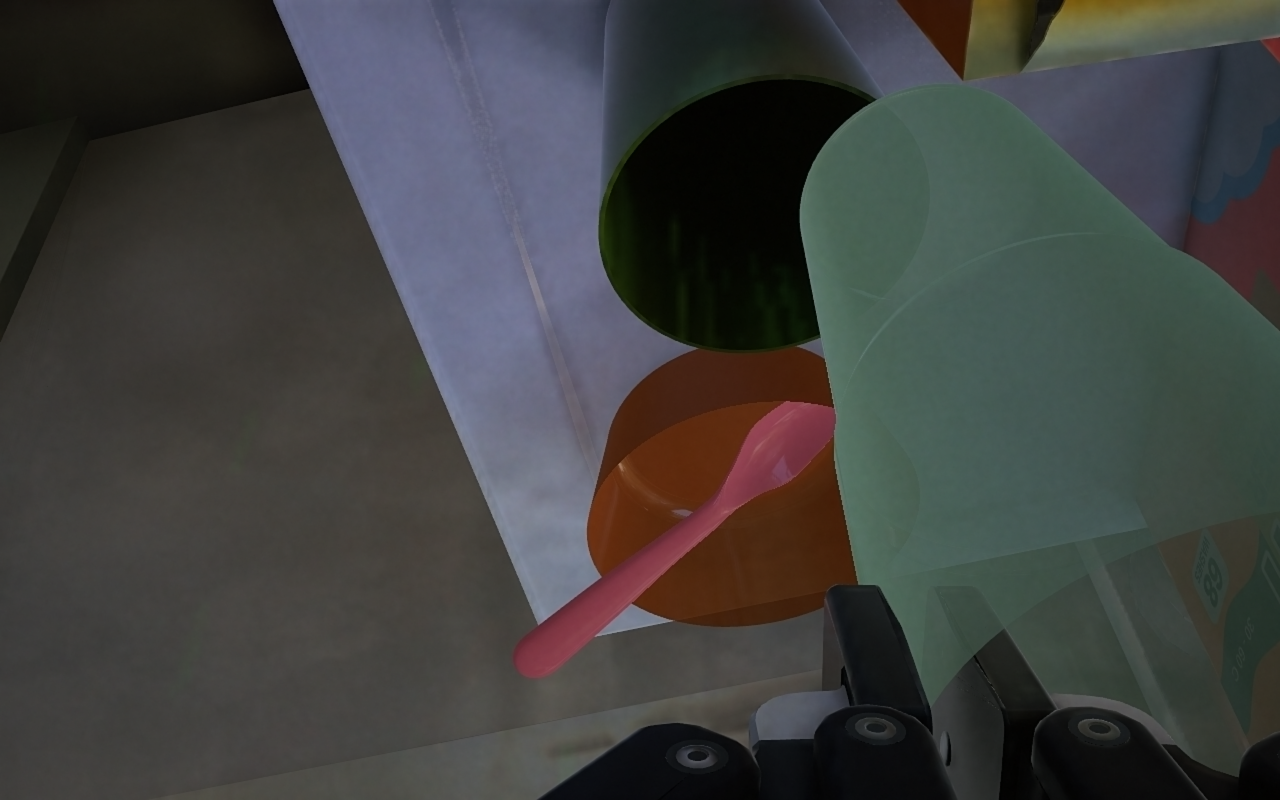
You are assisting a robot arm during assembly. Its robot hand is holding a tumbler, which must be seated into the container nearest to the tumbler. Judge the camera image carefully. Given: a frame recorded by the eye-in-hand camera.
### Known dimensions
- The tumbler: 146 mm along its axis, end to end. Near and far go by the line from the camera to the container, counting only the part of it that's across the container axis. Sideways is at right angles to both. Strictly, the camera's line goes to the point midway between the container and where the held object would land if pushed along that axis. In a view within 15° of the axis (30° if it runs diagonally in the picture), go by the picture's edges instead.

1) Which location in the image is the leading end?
(920, 197)
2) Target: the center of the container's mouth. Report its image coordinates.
(764, 225)
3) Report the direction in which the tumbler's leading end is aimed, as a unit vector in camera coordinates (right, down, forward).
[-0.07, -0.59, 0.81]
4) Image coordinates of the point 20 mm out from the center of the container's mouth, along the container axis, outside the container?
(779, 278)
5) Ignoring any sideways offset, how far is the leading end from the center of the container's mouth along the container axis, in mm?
16.6 mm
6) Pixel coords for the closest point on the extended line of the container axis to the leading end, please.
(776, 269)
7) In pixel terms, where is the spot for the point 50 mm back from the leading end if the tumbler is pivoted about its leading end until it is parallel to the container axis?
(989, 349)
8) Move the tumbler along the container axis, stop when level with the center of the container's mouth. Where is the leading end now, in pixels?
(902, 156)
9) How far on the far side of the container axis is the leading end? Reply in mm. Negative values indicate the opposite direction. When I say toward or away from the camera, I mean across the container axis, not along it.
-4.4
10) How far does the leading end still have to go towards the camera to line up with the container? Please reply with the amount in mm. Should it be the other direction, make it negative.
-4.4
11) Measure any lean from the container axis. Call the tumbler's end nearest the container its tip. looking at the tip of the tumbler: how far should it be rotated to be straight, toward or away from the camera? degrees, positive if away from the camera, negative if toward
-7°
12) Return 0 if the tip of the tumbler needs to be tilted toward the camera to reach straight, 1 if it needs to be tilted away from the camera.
0
